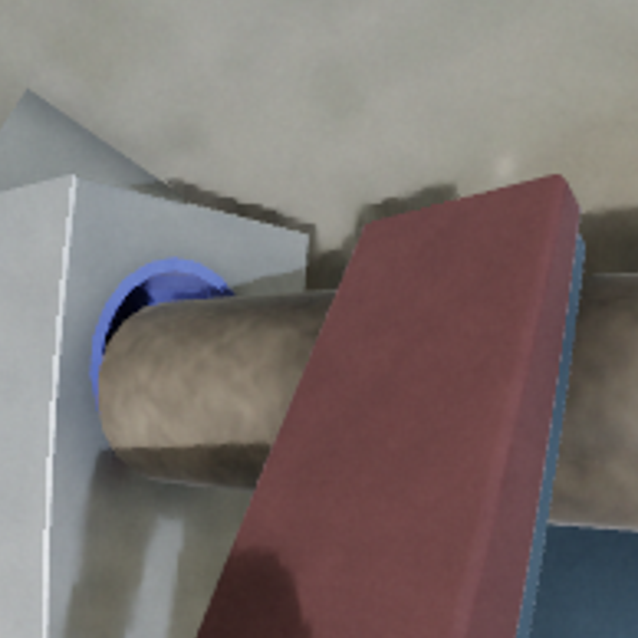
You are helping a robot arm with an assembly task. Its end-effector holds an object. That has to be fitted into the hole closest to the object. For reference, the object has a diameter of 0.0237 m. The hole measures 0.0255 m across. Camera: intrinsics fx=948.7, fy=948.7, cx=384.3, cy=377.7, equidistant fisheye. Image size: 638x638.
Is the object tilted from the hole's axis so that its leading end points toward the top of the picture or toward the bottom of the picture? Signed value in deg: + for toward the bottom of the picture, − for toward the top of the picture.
+1

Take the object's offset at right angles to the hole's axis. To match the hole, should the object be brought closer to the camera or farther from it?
Farther

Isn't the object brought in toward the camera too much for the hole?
Yes
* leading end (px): (161, 391)
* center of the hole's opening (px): (178, 364)
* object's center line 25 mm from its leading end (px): (294, 395)
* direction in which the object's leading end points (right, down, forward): [-0.78, -0.01, 0.62]
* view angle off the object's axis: 38°
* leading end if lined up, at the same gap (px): (179, 364)
